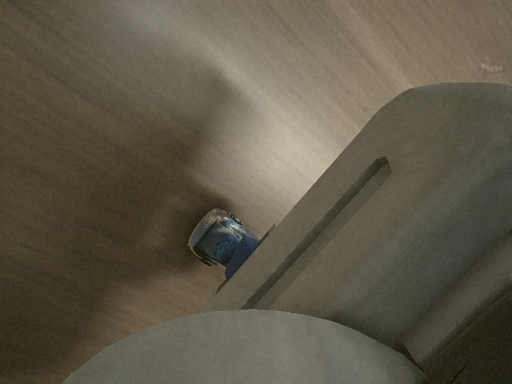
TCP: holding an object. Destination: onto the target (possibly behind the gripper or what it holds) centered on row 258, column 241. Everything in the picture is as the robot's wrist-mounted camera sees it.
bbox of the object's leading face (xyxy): [224, 234, 282, 283]
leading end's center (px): x=253, y=259
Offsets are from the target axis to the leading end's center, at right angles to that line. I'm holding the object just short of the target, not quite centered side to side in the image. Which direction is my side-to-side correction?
Leftward.
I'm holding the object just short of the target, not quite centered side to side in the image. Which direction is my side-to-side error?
Rightward.
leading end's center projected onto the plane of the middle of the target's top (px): x=247, y=251
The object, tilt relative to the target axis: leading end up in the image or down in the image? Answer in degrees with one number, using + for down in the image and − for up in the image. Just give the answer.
-5
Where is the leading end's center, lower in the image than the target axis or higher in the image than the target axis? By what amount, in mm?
4 mm higher
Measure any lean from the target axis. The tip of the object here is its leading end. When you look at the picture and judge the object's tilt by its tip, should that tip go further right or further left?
The tip should go further left.
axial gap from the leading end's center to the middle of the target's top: 12 mm
